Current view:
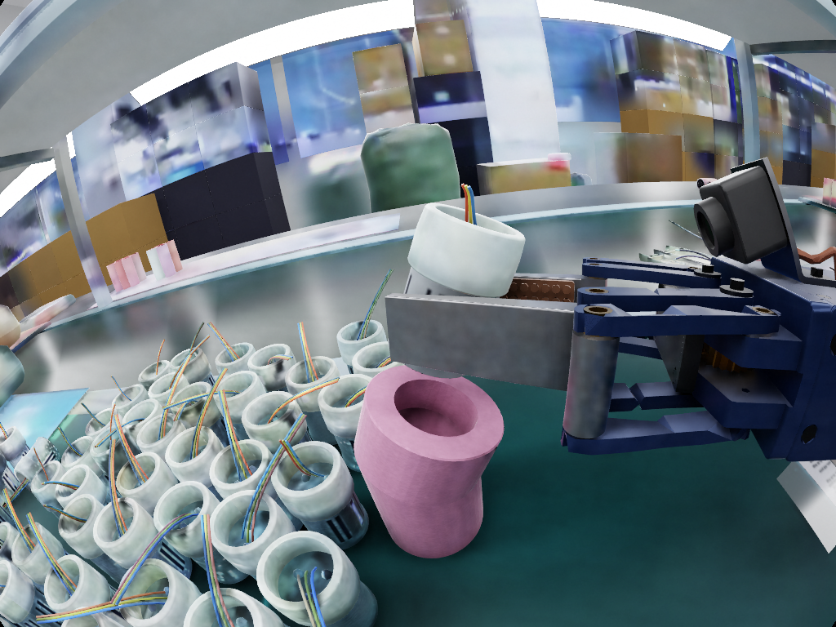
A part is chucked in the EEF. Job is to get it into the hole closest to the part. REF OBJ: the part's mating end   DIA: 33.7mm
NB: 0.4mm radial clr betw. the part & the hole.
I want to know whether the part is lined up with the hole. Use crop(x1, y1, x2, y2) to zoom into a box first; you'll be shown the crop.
crop(250, 100, 680, 530)
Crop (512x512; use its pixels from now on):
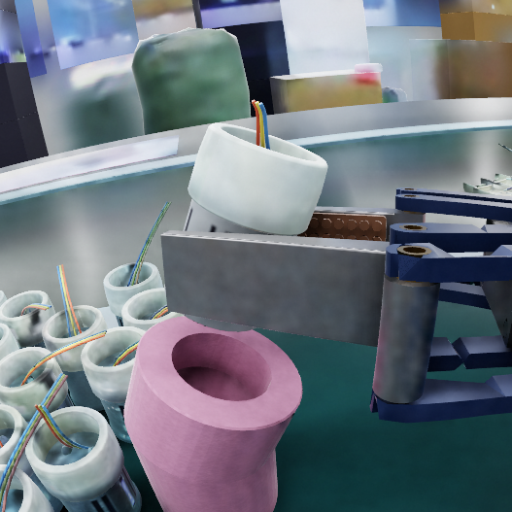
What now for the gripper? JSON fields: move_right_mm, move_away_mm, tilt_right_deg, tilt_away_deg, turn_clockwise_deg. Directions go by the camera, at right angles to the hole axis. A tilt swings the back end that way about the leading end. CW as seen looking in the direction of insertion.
{"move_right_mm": 8.8, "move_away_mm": -4.7, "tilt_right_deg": -2, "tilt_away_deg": 1, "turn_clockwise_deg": 0}
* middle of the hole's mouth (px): (222, 364)
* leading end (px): (215, 300)
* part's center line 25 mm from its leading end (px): (240, 230)
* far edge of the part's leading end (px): (224, 278)
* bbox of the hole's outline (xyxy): [171, 332, 271, 400]
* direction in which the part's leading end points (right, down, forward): [-0.27, 0.87, 0.42]
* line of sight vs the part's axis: 60°
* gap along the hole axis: 20 mm
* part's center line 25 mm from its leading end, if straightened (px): (237, 229)
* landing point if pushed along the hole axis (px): (200, 348)
